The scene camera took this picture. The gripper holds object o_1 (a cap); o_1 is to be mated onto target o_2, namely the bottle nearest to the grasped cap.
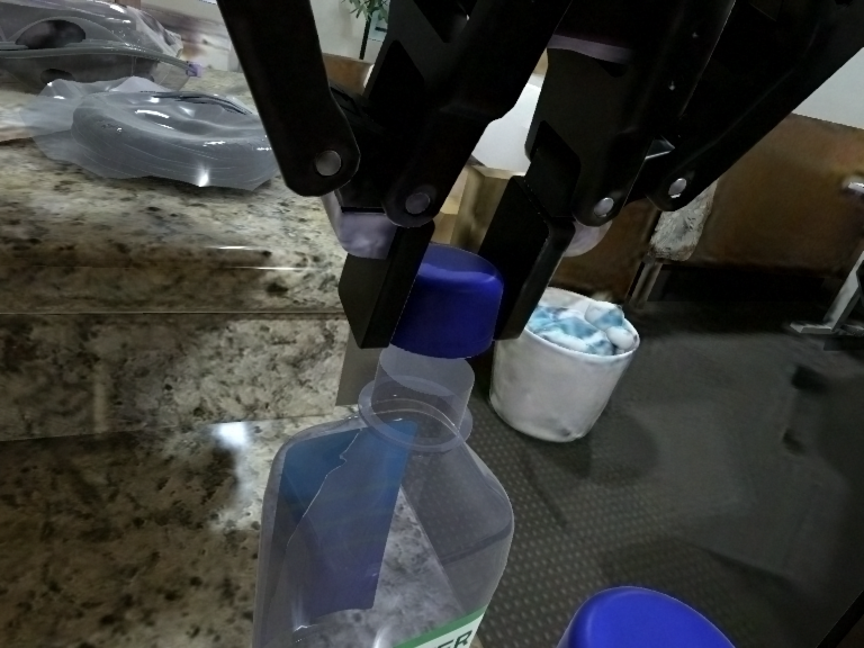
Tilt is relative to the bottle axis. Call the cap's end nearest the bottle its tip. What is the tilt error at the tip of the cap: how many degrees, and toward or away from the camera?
2.0° toward the camera
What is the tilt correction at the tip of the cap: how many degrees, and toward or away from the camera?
2.0° away from the camera
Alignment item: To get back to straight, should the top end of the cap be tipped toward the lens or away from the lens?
The top end should be tipped 2.0° toward the lens.
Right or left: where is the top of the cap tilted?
left
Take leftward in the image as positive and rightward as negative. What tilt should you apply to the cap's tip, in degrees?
3.5°
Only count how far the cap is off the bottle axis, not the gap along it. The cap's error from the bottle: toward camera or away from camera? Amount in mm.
Toward camera, 1.5 mm.
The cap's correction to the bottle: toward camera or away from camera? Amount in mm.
Away from camera, 1.5 mm.
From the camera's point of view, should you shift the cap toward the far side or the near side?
The far side
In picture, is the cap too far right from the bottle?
No
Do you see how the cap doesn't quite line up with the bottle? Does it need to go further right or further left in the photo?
It needs to go further right.
